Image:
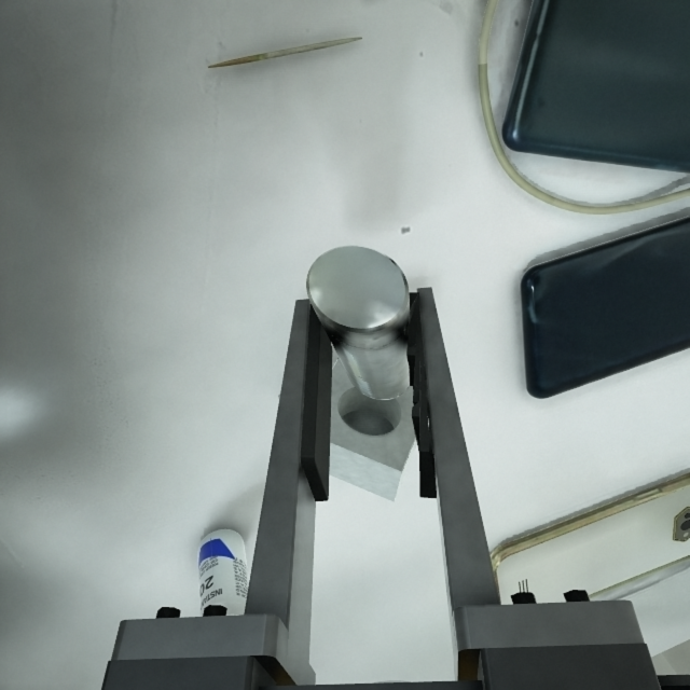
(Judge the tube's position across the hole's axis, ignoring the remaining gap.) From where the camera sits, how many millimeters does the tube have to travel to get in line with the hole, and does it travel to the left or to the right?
1.5 mm, to the left

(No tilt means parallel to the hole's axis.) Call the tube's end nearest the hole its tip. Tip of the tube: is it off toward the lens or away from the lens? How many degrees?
Away from the lens, 22°

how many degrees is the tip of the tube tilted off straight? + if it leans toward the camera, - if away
-22°

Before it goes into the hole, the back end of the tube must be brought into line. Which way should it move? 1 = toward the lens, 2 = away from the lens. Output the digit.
2

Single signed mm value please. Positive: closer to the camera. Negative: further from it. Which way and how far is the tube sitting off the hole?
-0.8

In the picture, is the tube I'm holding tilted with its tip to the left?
No

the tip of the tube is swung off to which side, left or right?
right

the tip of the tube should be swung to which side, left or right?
left
